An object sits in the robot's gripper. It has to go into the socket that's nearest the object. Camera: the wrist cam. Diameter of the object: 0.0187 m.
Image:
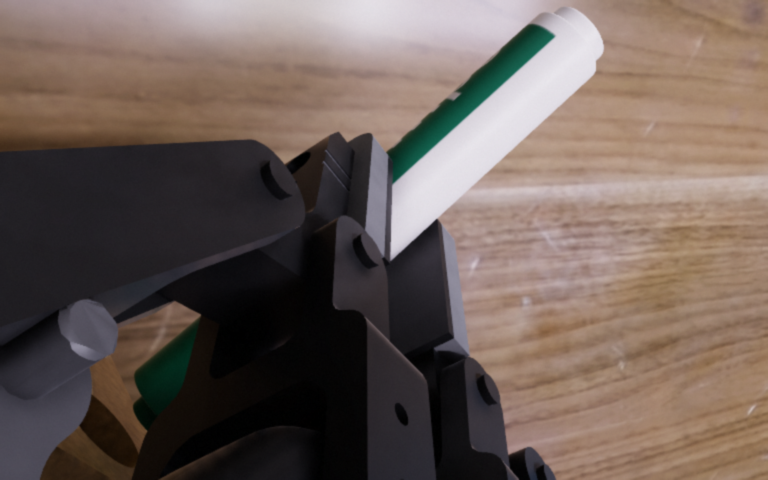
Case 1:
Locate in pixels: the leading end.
(150, 422)
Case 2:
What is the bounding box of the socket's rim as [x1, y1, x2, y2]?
[61, 383, 139, 467]
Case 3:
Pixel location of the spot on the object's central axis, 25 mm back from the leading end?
(248, 333)
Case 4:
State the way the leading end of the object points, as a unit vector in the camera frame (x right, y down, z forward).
[-0.74, 0.67, -0.07]
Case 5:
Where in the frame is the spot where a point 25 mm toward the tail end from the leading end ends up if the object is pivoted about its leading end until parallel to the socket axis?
(251, 335)
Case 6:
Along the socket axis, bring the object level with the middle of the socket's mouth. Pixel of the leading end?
(122, 446)
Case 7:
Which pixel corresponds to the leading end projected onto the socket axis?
(130, 400)
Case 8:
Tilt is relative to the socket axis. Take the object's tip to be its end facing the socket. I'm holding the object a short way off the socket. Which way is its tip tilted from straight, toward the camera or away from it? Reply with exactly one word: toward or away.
away
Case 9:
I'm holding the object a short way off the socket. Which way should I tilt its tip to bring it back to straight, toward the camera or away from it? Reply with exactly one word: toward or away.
toward
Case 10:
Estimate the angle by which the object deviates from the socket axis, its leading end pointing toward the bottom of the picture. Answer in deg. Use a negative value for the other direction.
2
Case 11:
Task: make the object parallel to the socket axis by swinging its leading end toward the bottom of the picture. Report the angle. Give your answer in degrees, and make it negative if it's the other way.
-2
